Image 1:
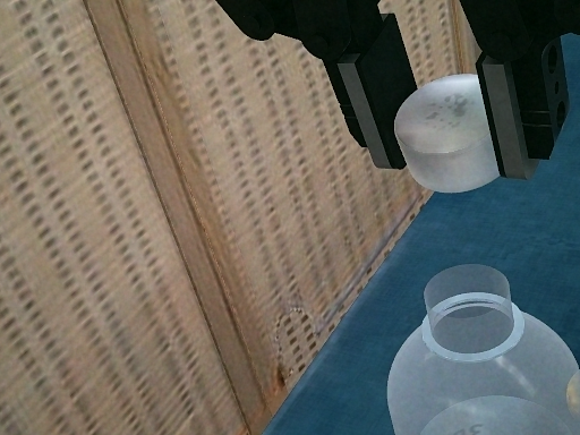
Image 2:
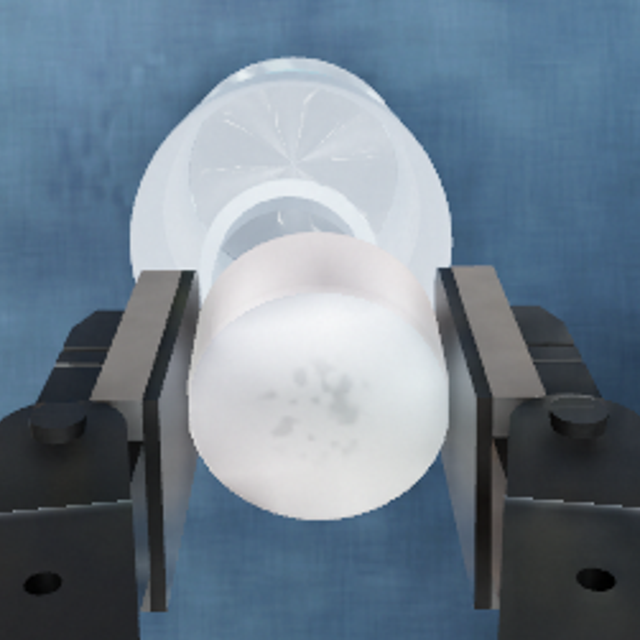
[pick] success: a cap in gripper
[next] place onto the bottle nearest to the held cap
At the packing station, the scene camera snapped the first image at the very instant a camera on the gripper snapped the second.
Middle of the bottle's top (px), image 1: [471, 324]
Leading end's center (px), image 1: [462, 151]
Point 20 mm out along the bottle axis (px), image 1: [463, 273]
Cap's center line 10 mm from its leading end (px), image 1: [453, 125]
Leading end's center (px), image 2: [316, 342]
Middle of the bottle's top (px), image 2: [289, 269]
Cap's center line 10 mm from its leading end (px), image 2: [317, 386]
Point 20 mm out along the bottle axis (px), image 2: [288, 296]
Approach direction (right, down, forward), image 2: [0.01, -0.02, 1.00]
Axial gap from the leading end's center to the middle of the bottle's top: 59.9 mm
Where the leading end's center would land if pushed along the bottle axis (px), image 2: [311, 248]
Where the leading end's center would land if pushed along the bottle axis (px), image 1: [488, 319]
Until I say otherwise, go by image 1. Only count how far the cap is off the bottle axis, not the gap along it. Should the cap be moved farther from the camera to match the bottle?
No
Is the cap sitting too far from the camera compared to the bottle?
Yes
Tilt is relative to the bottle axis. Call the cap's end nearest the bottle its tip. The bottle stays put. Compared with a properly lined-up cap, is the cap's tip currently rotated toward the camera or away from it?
The tip is rotated 13.4° away from the camera.
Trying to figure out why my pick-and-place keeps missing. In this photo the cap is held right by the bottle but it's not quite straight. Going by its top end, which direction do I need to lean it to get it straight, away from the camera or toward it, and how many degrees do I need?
Away from the camera, 13.4°
